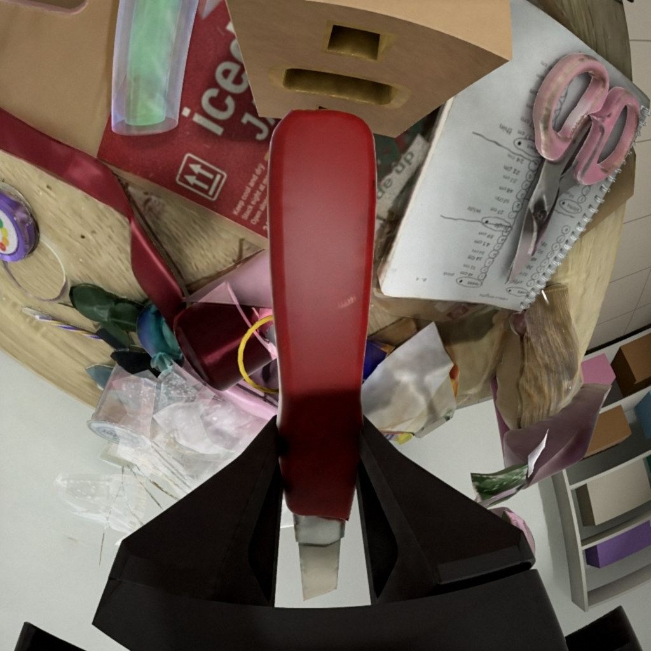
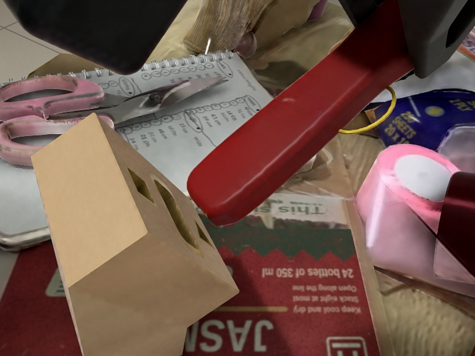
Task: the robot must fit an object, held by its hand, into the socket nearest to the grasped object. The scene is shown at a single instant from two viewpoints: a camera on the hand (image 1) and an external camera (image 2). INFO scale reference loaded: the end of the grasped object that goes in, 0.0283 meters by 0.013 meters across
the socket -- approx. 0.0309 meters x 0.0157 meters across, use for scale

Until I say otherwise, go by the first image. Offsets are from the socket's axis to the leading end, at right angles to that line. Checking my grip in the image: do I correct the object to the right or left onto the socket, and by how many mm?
Right, 3.5 mm
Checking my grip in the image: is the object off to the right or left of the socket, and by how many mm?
Left, 3.5 mm
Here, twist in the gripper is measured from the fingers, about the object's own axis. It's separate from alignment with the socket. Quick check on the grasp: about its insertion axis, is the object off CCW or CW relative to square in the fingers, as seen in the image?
CW
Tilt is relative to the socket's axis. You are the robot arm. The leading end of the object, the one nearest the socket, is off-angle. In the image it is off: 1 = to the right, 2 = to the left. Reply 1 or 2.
2
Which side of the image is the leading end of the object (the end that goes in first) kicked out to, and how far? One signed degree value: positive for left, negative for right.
7°
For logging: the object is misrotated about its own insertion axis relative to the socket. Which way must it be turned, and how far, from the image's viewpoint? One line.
counterclockwise 7 degrees
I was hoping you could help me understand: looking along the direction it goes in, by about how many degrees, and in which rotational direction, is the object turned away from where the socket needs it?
7° clockwise
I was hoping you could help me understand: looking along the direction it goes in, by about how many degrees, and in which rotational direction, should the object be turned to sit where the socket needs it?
7° counterclockwise
